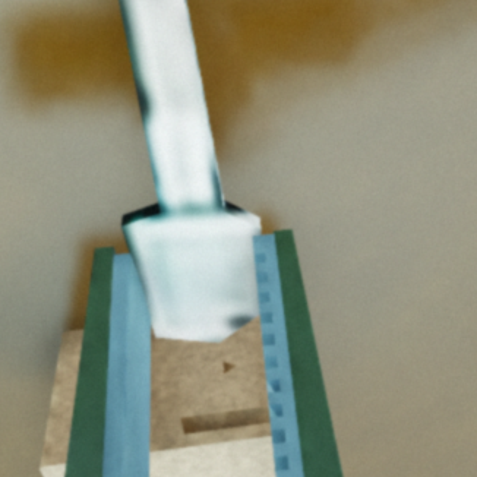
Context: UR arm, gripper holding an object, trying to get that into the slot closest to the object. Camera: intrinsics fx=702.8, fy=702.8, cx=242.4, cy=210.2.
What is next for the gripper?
Swing the object's back end 8° away from the camera, pivoting on its leading end. Twist it 3° counterclockwise, as seen from its back end. Move the object 1.5 mm right and 2.8 mm away from the camera. Then push it straight in.
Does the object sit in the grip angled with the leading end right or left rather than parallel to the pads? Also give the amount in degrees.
0°
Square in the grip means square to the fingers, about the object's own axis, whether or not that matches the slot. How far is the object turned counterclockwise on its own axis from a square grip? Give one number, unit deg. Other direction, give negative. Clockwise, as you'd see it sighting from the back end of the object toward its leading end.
-1
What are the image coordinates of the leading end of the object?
[211, 337]
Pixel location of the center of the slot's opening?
[232, 419]
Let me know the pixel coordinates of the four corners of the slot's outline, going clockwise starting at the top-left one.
[180, 417], [282, 404], [285, 420], [180, 434]
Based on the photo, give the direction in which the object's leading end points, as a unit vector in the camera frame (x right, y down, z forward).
[0.08, 0.71, 0.70]
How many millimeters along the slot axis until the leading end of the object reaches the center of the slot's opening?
32.6 mm
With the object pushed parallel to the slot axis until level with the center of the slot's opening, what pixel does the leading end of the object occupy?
[228, 429]
